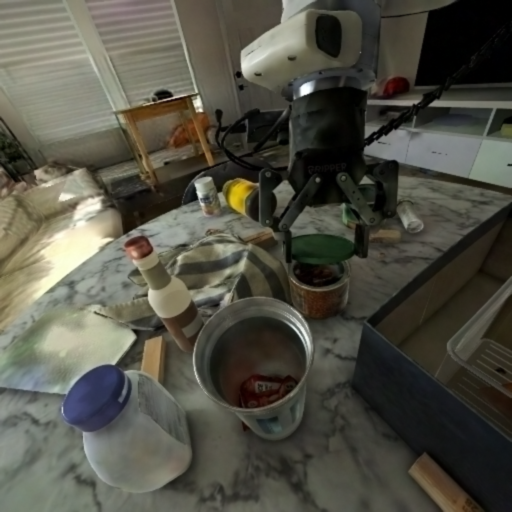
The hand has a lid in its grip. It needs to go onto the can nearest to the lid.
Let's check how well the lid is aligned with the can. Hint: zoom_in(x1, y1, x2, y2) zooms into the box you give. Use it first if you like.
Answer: zoom_in(230, 200, 360, 330)
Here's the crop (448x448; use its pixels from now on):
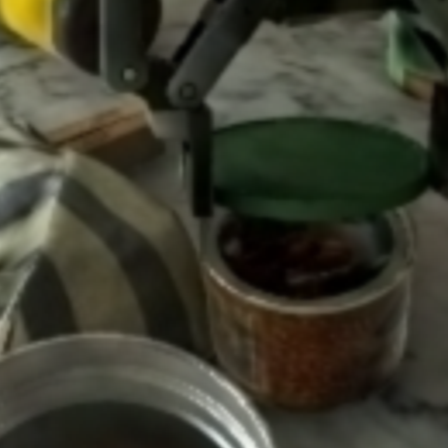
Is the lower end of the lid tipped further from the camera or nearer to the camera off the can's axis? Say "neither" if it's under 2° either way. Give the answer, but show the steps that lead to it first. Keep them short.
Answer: If it were straight, the lid would be seen about 52° from end-on
It's seen about 69° from end-on
Its back end leans 69 - 52 = 17° further from the camera, so its lower end points nearer to the camera
=> nearer
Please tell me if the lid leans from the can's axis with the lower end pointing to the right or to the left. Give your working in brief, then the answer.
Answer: Lower end at (301, 170)
10 mm back along its center line: (302, 146)
If it were straight, that would be at (300, 149)
The difference has a component of 1.1 px to the right
At about 2.76 px/mm, that's 1.1 / 2.76 = 0.4 mm
Its back end leans asin(0.4 / 10) = 2° that way, so its lower end points to the left
=> left
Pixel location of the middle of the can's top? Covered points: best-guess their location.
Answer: (303, 230)
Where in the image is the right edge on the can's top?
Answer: (418, 229)
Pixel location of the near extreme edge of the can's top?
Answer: (305, 309)
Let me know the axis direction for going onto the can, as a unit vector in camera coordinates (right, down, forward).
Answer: [0.17, 0.77, 0.61]
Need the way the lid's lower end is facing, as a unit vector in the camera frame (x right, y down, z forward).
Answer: [0.07, 0.92, 0.38]
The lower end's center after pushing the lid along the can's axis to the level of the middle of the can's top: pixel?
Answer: (302, 228)
